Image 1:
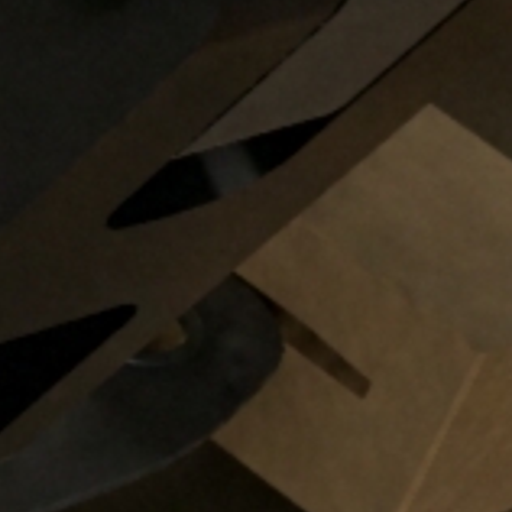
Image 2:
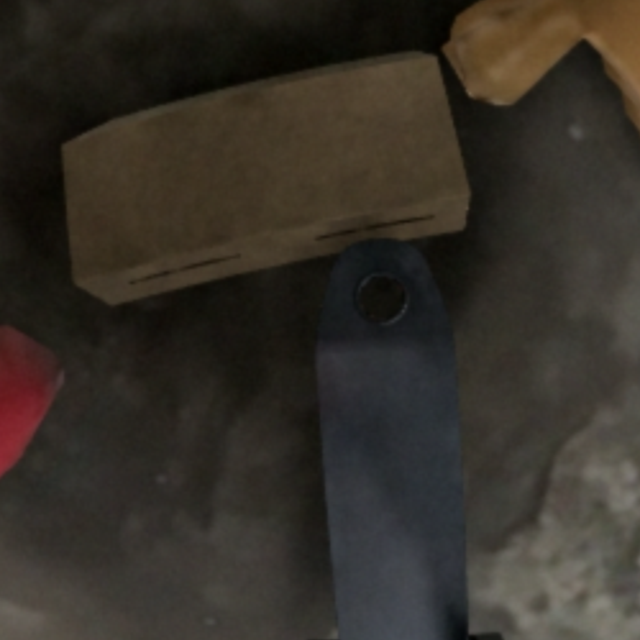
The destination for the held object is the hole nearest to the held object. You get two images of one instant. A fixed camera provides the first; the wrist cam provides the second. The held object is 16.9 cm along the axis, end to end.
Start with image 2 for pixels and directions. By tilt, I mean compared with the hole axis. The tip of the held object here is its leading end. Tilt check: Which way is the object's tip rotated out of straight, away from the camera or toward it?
The tip is rotated 10.0° toward the camera.
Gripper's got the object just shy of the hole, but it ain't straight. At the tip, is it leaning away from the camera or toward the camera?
Toward
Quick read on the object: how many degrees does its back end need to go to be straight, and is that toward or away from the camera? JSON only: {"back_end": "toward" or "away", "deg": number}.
{"back_end": "toward", "deg": 10.0}
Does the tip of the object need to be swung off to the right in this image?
No.
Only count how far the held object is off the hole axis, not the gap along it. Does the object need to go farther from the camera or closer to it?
Farther from the camera, by 2.0 mm.
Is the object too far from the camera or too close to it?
Too close to the camera, by 2.0 mm.
